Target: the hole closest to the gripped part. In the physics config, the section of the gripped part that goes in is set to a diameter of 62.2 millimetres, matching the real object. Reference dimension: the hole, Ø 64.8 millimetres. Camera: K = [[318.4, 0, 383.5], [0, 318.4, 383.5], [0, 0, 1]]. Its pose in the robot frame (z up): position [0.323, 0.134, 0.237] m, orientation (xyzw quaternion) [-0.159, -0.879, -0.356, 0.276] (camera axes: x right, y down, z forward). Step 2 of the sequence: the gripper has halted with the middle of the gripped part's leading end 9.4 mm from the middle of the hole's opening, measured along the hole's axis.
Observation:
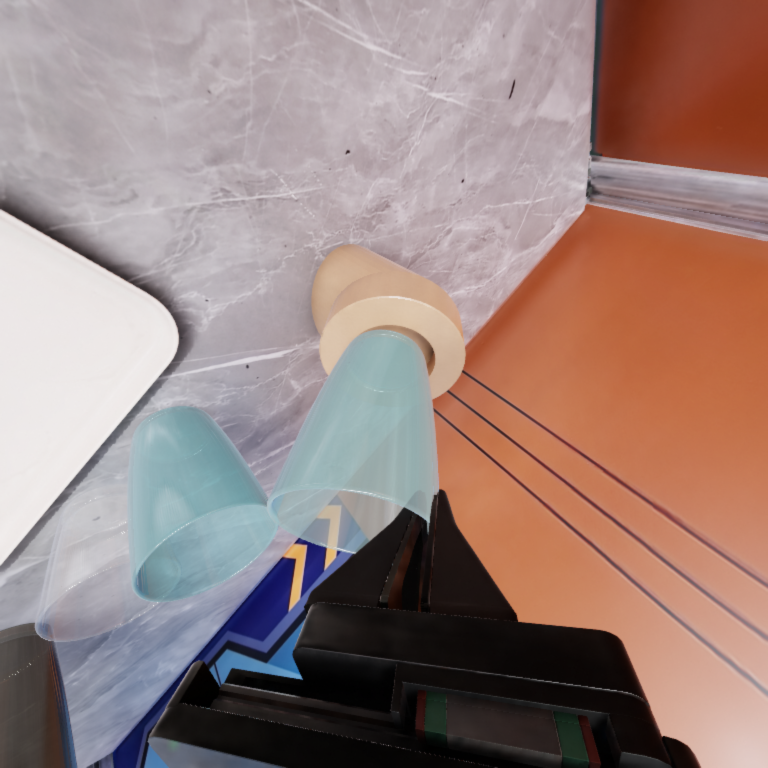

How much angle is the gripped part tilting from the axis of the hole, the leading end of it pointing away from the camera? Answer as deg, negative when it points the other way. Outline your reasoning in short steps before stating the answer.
Leading end at (385, 361)
50 mm back along its center line: (374, 417)
If it were straight, that would be at (378, 417)
The difference has a component of 0.5 px away from the camera
At about 1.03 px/mm, that's 0.5 / 1.03 = 0.5 mm
Its tail end leans asin(0.5 / 50) = 1° that way, so its leading end points towards the camera
Answer: -1

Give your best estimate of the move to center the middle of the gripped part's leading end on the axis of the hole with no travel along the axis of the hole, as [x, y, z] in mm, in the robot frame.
[-2.3, 8.2, 2.0]

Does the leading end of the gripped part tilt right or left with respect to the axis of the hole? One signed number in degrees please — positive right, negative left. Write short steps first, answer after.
Leading end at (385, 361)
50 mm back along its center line: (374, 417)
If it were straight, that would be at (378, 417)
The difference has a component of 4.8 px left
At about 1.68 px/mm, that's 4.8 / 1.68 = 2.9 mm
Its tail end leans asin(2.9 / 50) = 3° that way, so its leading end points right
Answer: 3

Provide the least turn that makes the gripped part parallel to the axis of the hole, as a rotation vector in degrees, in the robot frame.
[0, -3, 0]

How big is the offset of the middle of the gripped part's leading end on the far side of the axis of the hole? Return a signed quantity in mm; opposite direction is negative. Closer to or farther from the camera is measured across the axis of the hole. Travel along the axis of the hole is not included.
-7.6

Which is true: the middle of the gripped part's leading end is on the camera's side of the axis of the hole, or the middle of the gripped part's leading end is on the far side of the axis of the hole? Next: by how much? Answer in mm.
7.6 mm to the camera's side

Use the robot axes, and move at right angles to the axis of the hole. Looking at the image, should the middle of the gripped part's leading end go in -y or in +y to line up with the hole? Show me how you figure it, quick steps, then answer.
Move right ≈ 4.2 mm, along [-0.74, 0.15, 0.66]
Move away from the camera ≈ 7.6 mm, along [0.11, 0.99, -0.10]
y: 4.2 × 0.15 + 7.6 × 0.99 = 8.2 mm
Answer: +y
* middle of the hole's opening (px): (391, 361)
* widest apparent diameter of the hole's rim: 88 px
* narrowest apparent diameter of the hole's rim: 65 px
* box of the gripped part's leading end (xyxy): [346, 328, 425, 388]
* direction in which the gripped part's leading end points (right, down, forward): [0.14, -0.72, 0.68]
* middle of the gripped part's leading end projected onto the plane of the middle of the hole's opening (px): (386, 352)
